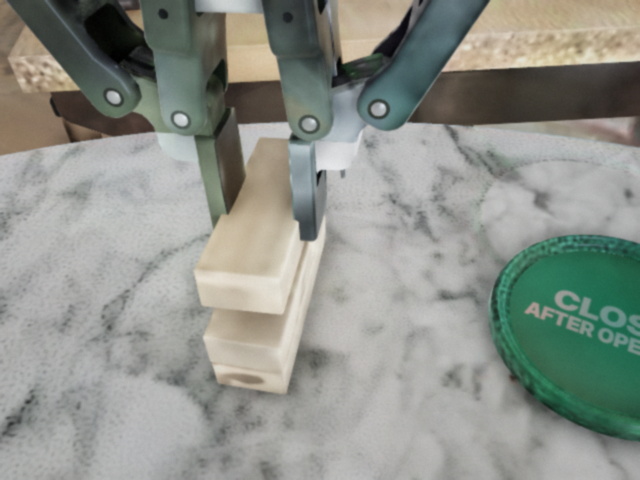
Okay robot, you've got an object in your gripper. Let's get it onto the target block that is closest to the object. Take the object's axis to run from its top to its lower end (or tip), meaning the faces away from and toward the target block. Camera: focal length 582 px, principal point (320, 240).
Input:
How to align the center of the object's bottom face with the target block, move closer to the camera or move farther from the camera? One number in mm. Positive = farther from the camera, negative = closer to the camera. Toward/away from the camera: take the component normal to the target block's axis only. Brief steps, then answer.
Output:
Lower end at (271, 231), target block at (270, 254)
Gap along the axis ≈ 11.0 mm
Pushed straight on, it lands at (274, 252)
Its miss has a component of 1.1 px farther from the camera
Scale that way ≈ 2.1 px/mm
Offset = 1.1 / 2.1 = 0.5 mm
Answer: -0.5

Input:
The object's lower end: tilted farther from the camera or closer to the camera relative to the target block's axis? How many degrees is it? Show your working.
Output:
If it were straight, the object would be seen about 44° from end-on
It's seen about 52° from end-on
Its top leans 52 - 44 = 8° farther from the camera, so its lower end points closer to the camera
Answer: closer, 8°

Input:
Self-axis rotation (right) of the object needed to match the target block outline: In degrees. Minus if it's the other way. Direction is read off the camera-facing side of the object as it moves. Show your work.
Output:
Across its lower end, its midline runs from (236, 228) to (307, 234)
Matched to the target block, that would run from (236, 227) to (307, 234)
So it's rolled about 1° right
Answer: -1

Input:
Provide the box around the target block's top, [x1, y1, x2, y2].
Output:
[200, 180, 325, 351]

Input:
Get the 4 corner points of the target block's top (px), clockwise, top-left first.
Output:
(262, 180), (325, 187), (280, 351), (200, 338)

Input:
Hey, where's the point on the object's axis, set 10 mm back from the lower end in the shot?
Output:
(269, 207)

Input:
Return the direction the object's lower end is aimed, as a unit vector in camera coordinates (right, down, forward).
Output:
[0.03, 0.77, 0.64]

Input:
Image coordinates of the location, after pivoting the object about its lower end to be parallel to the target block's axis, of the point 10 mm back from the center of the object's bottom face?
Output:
(269, 210)

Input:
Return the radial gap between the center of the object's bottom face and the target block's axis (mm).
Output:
1.6 mm
